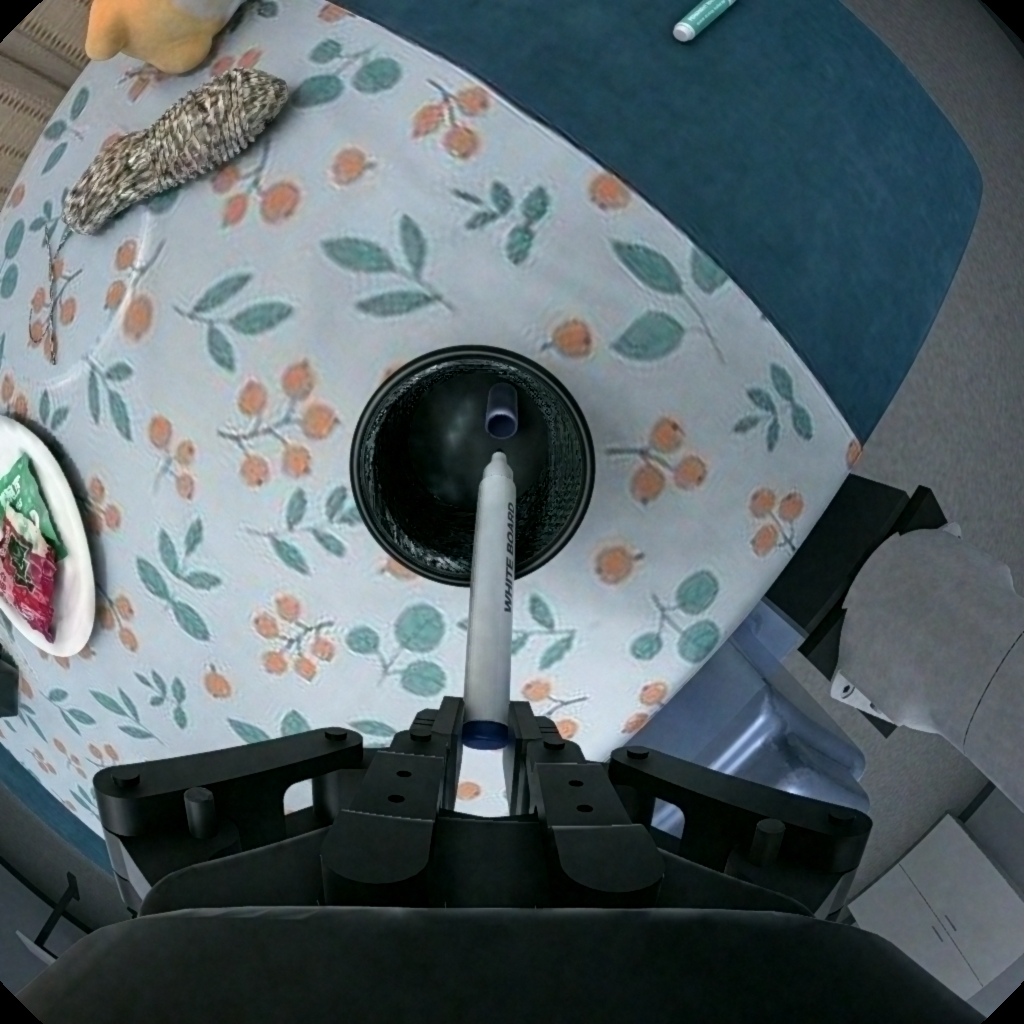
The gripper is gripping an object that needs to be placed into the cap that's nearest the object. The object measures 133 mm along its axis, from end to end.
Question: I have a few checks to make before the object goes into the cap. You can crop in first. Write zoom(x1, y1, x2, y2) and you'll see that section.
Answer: zoom(430, 390, 560, 520)
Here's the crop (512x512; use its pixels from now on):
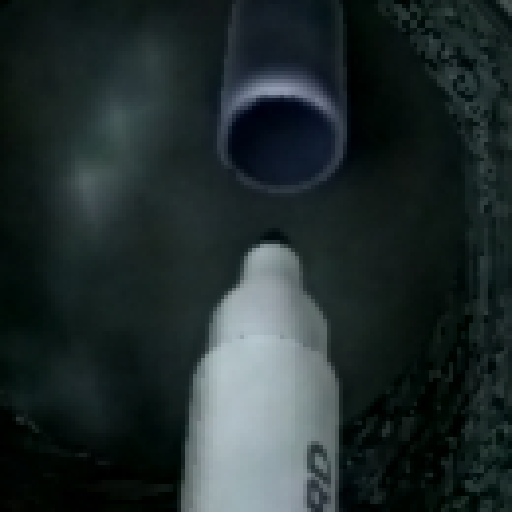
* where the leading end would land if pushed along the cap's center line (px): [279, 132]
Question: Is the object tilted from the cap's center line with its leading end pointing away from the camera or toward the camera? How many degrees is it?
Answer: 0 deg
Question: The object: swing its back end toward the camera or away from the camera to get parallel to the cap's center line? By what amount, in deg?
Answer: 0 deg
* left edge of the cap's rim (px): [226, 141]
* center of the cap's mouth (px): [280, 144]
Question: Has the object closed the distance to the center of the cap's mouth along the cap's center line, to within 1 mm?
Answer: no
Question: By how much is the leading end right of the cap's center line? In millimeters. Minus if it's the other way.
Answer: -0.3
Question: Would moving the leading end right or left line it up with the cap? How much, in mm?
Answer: right, 0.3 mm
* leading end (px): [273, 233]
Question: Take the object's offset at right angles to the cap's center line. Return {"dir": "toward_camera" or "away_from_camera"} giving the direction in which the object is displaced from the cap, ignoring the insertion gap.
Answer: {"dir": "toward_camera"}
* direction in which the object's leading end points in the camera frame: [0.02, -0.72, 0.69]
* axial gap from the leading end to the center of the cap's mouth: 20.0 mm
